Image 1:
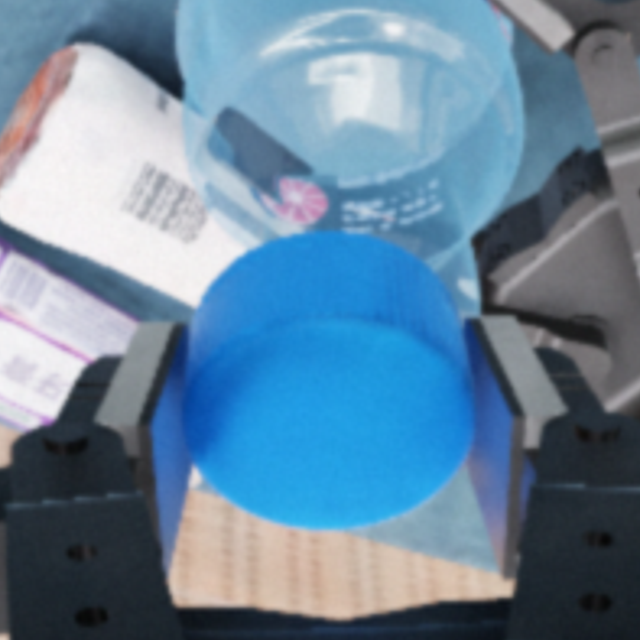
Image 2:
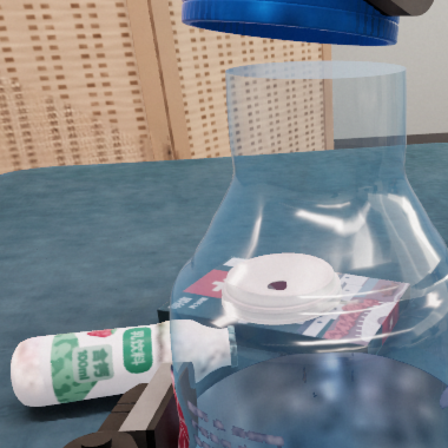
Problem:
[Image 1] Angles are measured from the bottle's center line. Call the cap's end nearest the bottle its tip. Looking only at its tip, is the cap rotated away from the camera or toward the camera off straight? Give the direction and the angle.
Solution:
Away from the camera, 9°
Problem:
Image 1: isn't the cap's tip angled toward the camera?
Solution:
no
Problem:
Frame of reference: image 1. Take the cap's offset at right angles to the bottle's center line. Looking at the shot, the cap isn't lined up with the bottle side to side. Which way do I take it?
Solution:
Right
